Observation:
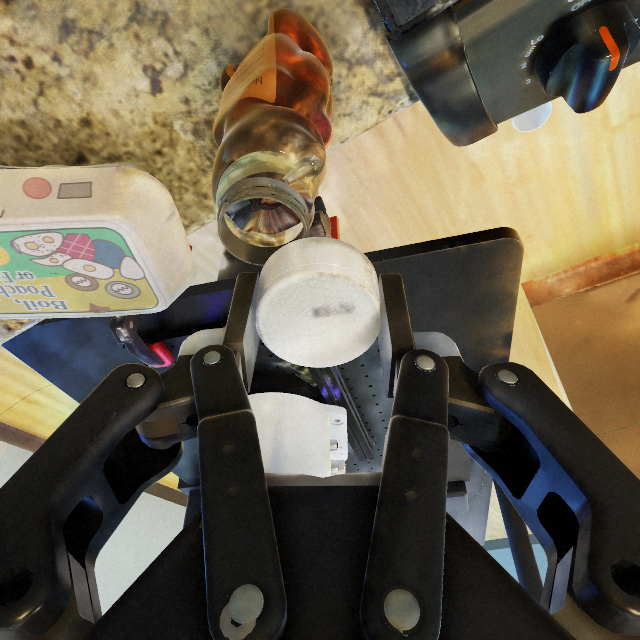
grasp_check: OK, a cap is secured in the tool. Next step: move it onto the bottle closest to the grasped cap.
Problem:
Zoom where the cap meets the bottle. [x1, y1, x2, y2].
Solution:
[200, 120, 510, 430]
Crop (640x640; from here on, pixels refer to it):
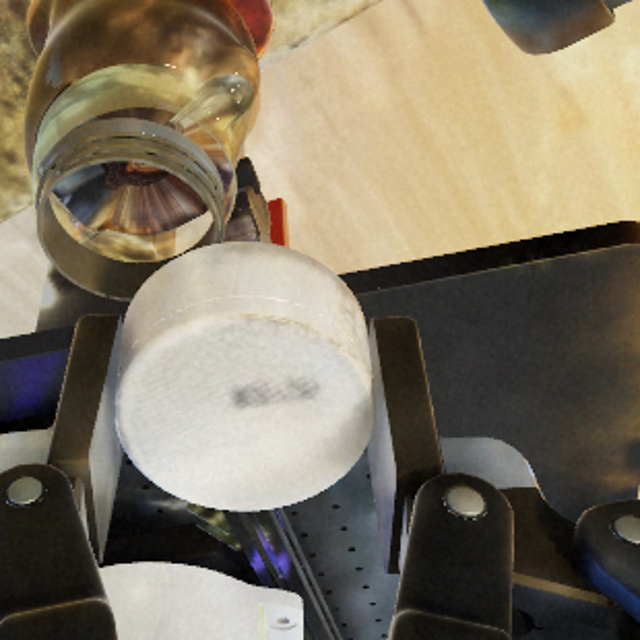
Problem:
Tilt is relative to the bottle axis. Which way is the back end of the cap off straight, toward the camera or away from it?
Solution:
Toward the camera, by 10.3°.
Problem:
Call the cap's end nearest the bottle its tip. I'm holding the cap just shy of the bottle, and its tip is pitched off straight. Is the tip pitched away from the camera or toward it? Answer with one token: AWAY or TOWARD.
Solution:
AWAY
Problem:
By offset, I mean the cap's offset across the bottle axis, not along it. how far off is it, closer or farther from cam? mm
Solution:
farther, 2.0 mm
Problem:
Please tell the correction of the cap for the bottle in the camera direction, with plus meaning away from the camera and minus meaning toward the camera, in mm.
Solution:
-2.0 mm
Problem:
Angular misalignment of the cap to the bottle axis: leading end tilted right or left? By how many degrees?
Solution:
right, 0.9 deg
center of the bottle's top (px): (129, 234)
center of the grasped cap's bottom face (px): (244, 348)
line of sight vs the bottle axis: 39.9 deg
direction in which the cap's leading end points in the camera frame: [-0.01, -0.64, 0.77]
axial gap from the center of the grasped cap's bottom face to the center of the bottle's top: 24.7 mm
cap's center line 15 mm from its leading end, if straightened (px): (244, 418)
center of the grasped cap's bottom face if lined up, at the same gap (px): (118, 332)
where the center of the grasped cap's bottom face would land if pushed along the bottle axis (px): (243, 251)
